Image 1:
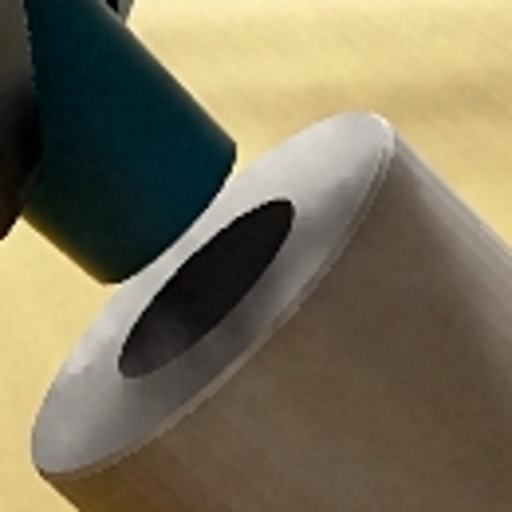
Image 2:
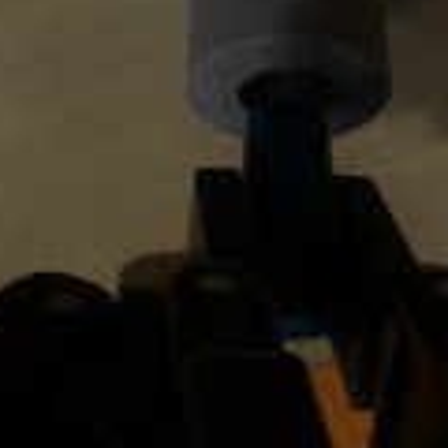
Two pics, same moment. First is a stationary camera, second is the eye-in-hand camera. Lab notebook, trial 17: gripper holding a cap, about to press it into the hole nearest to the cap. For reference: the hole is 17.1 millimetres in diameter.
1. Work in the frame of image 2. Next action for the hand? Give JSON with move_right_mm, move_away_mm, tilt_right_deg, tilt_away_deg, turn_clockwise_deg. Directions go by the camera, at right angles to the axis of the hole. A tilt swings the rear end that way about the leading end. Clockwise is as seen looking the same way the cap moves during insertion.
{"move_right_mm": 0.3, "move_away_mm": 2.0, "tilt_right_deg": 0, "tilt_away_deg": -1, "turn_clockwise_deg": 0}
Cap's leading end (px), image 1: (170, 215)
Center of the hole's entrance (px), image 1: (205, 287)
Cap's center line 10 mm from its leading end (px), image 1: (69, 119)
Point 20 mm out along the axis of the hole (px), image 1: (6, 94)
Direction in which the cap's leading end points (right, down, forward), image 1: [0.67, 0.68, 0.30]
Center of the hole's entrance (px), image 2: (288, 95)
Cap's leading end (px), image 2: (287, 119)
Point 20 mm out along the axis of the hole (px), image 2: (290, 202)
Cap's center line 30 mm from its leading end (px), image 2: (287, 291)
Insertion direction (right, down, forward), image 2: [0.06, -0.93, 0.36]
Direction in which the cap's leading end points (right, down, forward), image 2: [0.07, -0.94, 0.34]
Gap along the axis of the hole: 5.7 mm
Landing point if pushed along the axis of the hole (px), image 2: (286, 89)
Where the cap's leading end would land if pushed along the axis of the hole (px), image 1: (226, 269)

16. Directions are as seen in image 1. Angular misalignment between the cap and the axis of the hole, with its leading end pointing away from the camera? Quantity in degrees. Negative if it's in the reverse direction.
-1.0

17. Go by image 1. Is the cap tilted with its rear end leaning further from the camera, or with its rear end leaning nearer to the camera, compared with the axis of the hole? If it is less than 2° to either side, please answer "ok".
ok
